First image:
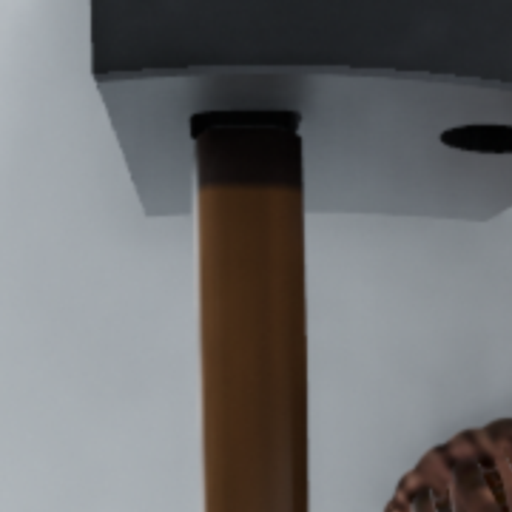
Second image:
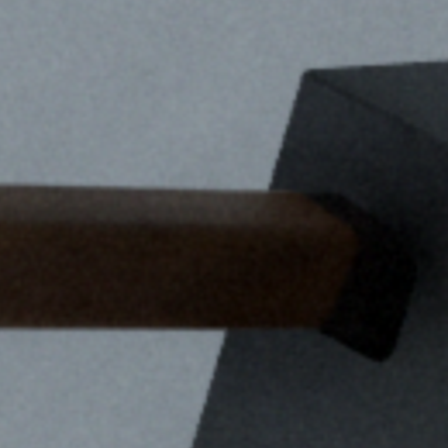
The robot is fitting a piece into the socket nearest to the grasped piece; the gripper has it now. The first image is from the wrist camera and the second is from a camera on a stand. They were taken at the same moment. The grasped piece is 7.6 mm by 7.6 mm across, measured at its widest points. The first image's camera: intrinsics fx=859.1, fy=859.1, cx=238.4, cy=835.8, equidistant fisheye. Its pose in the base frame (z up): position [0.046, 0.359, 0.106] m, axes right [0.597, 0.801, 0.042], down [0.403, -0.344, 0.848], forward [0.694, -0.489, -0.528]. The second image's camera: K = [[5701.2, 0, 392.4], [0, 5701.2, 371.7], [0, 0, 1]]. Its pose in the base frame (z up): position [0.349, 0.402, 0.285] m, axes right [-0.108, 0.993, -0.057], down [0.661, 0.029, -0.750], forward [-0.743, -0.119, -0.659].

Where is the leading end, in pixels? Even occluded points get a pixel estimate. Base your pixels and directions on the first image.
(245, 138)
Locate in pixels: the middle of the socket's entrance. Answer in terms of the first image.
(244, 126)
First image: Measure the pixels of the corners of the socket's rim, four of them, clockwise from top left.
(188, 112), (304, 110), (294, 141), (191, 143)
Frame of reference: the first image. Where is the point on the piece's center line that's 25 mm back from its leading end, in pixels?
(252, 453)
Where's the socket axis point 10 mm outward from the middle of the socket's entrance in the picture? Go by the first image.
(249, 243)
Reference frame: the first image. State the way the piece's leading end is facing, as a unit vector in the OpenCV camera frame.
[-0.02, -0.91, -0.41]
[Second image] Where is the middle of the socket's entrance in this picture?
(360, 290)
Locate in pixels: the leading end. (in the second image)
(352, 260)
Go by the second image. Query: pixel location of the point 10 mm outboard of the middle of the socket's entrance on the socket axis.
(267, 300)
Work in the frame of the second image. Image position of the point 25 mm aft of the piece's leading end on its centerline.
(115, 257)
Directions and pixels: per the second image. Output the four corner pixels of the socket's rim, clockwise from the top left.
(332, 210), (422, 258), (388, 369), (299, 320)
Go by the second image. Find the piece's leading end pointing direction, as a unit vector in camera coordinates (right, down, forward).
[0.60, -0.01, 0.80]
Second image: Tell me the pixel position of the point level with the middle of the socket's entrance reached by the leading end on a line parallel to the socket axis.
(369, 258)
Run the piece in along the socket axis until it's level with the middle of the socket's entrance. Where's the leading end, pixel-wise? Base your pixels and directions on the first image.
(244, 117)
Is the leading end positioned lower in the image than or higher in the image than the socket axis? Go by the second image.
Higher
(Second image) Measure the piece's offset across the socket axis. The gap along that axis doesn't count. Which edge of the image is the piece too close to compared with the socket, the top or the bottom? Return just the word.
top
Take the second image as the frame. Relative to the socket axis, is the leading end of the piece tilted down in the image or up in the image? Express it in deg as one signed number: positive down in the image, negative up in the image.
4
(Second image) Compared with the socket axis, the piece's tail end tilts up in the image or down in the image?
Up
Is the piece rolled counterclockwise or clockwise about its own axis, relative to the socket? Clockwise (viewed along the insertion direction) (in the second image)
Clockwise
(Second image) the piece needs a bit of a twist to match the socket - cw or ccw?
ccw
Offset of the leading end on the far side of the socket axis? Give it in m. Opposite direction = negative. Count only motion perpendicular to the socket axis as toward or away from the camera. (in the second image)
-0.001
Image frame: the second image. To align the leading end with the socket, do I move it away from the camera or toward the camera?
Away
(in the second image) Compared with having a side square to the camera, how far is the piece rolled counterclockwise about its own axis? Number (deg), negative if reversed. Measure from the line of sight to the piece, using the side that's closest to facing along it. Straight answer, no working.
-28
